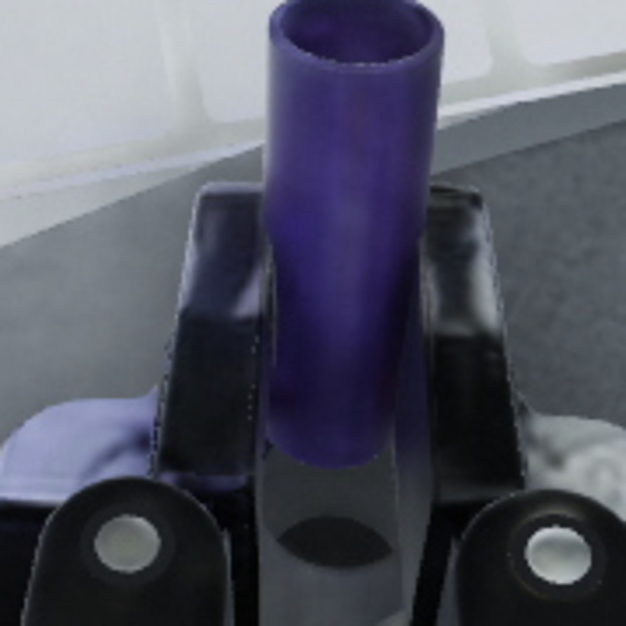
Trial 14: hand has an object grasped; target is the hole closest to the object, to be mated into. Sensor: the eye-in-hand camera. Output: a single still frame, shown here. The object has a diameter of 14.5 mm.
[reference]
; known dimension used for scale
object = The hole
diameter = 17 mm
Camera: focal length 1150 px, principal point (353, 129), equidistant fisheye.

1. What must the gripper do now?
Swing the object's back end 14° toward the camera, pivoting on its leading end. Shift the object 1.7 mm right and 6.9 mm toward the camera. Then guide it straight in.
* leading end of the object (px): (330, 416)
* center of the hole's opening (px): (340, 490)
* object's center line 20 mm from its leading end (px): (340, 268)
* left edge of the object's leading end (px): (259, 409)
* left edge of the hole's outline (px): (257, 482)
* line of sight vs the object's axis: 42°
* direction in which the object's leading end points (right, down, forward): [-0.06, 0.83, 0.55]
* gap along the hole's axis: 3.1 mm
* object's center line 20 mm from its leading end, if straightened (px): (338, 310)
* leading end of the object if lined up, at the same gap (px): (342, 478)
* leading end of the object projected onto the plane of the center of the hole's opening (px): (329, 429)
